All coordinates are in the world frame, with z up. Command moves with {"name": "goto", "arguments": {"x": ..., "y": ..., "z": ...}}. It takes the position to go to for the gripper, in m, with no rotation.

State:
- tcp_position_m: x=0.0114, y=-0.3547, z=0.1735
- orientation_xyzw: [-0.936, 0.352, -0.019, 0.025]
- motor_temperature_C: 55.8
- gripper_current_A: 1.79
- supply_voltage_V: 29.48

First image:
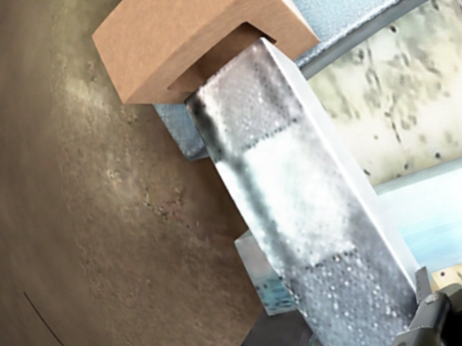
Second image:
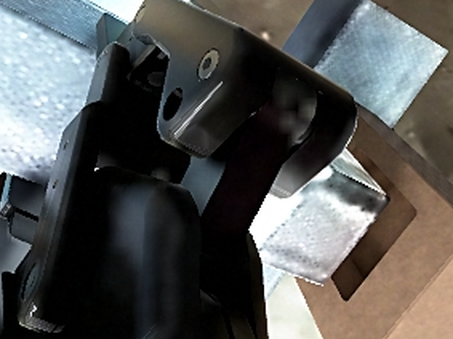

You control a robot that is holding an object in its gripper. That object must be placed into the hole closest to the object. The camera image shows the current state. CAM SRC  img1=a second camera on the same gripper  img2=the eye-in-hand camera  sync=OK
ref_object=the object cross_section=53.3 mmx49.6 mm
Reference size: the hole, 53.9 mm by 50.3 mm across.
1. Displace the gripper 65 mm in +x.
{"name": "goto", "arguments": {"x": 0.0764, "y": -0.3547, "z": 0.1735}}
